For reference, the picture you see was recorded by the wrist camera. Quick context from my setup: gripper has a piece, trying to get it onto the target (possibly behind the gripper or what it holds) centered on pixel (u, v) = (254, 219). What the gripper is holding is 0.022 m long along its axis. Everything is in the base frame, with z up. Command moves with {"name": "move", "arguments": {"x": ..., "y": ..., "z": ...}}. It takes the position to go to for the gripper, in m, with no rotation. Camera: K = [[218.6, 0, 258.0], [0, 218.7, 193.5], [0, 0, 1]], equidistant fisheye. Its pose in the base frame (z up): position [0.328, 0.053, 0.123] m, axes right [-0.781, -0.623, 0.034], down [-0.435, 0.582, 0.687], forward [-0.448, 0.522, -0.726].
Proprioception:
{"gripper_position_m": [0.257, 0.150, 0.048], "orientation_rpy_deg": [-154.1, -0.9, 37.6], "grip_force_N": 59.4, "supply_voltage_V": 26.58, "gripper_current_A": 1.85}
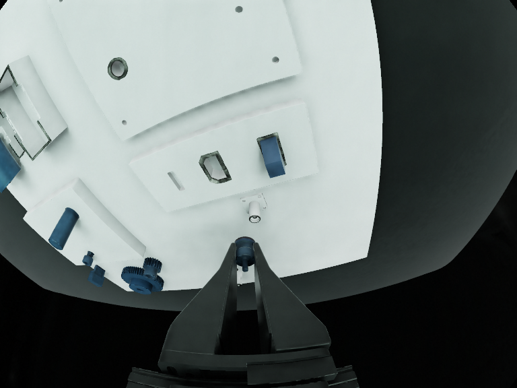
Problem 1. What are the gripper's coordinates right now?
[0.257, 0.150, 0.048]
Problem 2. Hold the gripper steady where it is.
{"name": "move", "arguments": {"x": 0.257, "y": 0.150, "z": 0.048}}
